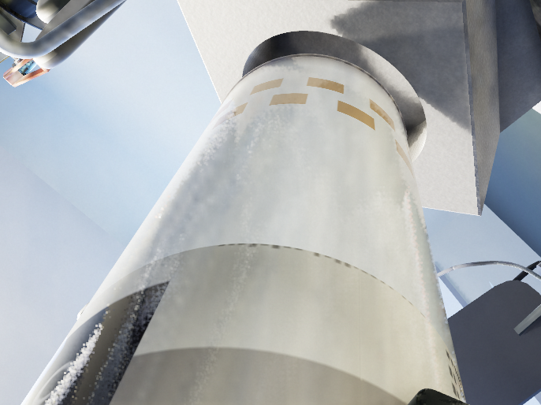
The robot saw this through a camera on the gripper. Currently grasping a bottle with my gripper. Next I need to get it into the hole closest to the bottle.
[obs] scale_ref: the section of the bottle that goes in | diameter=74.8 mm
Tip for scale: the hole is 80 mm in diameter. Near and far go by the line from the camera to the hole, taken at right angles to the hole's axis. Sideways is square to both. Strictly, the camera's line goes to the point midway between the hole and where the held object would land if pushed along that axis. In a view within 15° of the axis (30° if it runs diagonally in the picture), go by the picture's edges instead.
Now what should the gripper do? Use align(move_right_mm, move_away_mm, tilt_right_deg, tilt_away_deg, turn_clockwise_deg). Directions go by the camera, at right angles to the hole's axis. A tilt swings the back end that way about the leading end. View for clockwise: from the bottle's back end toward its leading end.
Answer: align(0.6, 0.1, -7, 30, 0)
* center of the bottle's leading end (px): (310, 148)
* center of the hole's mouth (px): (330, 111)
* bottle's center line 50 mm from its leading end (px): (298, 212)
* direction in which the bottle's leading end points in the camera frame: [0.01, -0.31, 0.95]
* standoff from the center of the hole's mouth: 21.6 mm
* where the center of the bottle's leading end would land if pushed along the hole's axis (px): (329, 111)
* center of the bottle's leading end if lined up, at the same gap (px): (311, 149)
